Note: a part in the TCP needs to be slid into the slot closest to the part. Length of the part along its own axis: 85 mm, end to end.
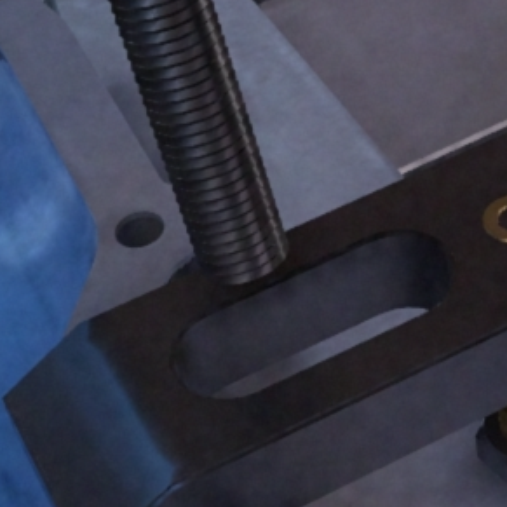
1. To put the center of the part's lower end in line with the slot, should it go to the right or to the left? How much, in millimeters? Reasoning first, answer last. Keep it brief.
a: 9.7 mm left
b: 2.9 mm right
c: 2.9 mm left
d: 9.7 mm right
Lower end at [244, 256], slot at [317, 310]
Gap along the axis ≈ 11.2 mm
Pushed straight in, it lands at [254, 303]
Its miss has a component of 59.5 px to the left
Scale that way ≈ 6.13 px/mm
Offset = 59.5 / 6.13 = 9.7 mm
Answer: d

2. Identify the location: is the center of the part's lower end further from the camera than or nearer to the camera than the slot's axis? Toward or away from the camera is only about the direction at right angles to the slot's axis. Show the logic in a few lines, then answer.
Lower end at [244, 256], slot at [317, 310]
Gap along the axis ≈ 11.2 mm
Pushed straight in, it lands at [254, 303]
Its miss has a component of 20.4 px further from the camera
Scale that way ≈ 4.48 px/mm
Offset = 20.4 / 4.48 = 4.6 mm
Answer: Further

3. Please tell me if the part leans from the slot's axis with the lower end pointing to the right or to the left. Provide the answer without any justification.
Right

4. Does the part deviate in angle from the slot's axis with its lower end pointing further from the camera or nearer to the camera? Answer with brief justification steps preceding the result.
If it were straight, the part would be seen about 45° from end-on
It's seen about 58° from end-on
Its back end leans 58 - 45 = 13° further from the camera, so its lower end points nearer to the camera
Answer: Nearer

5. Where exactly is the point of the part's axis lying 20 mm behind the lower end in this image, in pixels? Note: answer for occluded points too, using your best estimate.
[210, 152]
